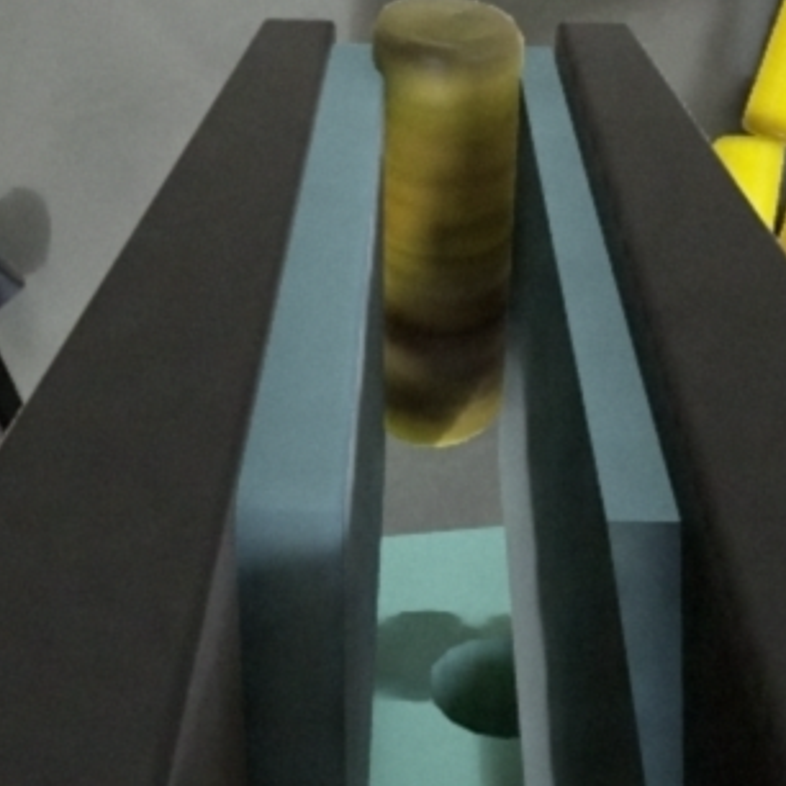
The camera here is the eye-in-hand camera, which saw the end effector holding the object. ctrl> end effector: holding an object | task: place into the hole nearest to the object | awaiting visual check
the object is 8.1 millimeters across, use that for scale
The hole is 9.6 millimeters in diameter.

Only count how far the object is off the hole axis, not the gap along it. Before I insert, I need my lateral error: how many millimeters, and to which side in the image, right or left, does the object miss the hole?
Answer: 4.7 mm, left
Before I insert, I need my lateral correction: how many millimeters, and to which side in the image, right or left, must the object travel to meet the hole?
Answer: 4.7 mm, right
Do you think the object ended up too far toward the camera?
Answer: Yes
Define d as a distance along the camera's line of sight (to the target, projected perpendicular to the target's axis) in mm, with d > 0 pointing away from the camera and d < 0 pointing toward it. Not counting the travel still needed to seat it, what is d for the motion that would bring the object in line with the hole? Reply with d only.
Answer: 0.6
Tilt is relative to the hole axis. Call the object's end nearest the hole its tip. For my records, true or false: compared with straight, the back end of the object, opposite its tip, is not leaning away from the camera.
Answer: True
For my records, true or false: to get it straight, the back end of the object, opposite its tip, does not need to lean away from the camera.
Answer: False
